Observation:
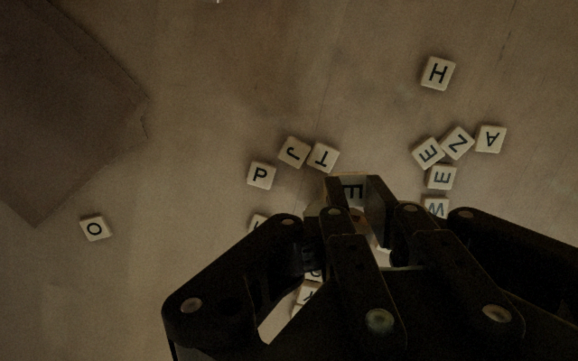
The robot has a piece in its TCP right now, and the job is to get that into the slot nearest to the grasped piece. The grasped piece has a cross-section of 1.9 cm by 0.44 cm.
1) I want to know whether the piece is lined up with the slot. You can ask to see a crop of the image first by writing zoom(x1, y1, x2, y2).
zoom(300, 170, 400, 270)
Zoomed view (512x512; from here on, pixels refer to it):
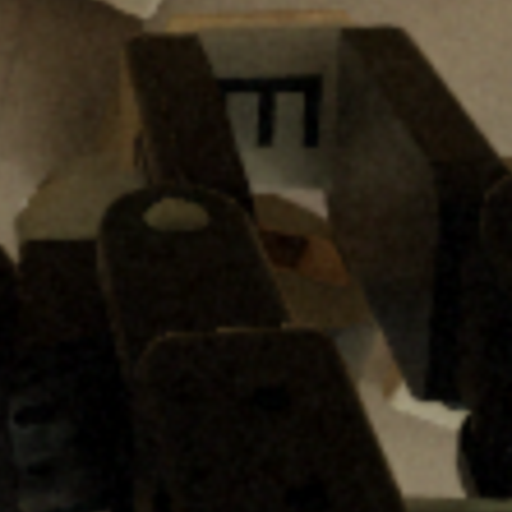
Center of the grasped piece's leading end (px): (255, 187)
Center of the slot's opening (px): (214, 233)
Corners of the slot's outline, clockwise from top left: (106, 191), (308, 238), (326, 277), (113, 228)
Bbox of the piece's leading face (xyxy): [164, 176, 346, 198]
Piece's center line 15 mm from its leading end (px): (260, 54)
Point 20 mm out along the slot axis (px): (268, 72)
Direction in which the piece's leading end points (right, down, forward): [0.04, 0.93, 0.36]
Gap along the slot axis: 10.6 mm
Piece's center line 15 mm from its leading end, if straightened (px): (300, 56)
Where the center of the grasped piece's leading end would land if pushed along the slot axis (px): (225, 275)

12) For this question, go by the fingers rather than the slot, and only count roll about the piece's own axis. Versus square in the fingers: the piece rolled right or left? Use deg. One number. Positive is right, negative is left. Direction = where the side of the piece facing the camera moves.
-1.5

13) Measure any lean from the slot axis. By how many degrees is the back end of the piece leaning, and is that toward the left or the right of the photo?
14.9°, toward the left.

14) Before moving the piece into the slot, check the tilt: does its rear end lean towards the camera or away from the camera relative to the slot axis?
Towards

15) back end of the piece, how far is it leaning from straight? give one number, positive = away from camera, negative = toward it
-6.5°

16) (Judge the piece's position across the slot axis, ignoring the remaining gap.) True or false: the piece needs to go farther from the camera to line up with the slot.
True
